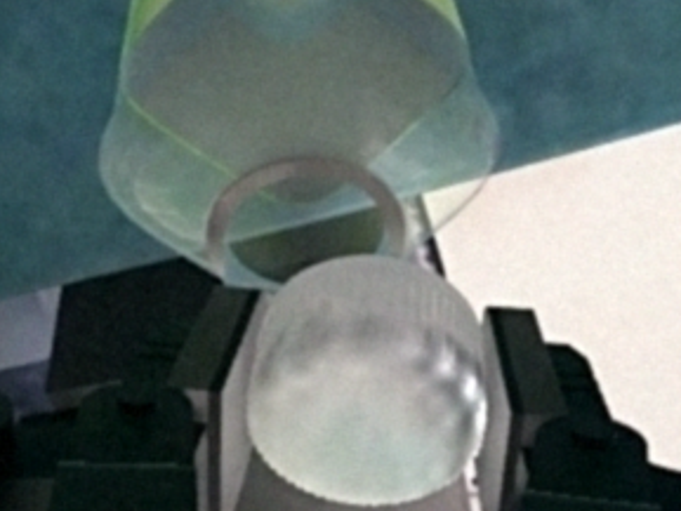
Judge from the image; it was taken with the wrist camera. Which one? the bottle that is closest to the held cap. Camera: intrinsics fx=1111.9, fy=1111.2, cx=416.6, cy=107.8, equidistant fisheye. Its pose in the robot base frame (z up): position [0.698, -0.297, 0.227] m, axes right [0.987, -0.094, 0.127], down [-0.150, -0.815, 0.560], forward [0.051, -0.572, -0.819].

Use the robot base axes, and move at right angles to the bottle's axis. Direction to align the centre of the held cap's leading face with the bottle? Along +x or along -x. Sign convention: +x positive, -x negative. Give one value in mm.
-8
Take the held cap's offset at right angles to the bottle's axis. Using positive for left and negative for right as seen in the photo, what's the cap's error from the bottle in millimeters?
-8 mm
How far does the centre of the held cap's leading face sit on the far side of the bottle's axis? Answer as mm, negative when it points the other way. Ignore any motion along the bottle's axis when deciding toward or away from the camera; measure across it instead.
1
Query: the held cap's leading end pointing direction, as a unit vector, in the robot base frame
[0.13, -0.14, -0.98]
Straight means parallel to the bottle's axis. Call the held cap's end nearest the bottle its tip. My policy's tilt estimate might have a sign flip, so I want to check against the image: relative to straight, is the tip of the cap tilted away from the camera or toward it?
The tip is tilted away from the camera.
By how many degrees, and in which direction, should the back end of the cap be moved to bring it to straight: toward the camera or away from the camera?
8°, away from the camera
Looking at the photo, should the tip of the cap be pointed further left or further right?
It should be pointed further left.
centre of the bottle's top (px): (306, 240)
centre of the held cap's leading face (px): (371, 345)
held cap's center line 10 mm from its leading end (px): (367, 391)
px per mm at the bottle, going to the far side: 4.8
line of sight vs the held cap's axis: 39°
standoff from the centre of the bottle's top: 23 mm
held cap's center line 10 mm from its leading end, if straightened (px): (378, 397)
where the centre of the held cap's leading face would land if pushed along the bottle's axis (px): (357, 238)
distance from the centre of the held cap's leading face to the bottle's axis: 8 mm
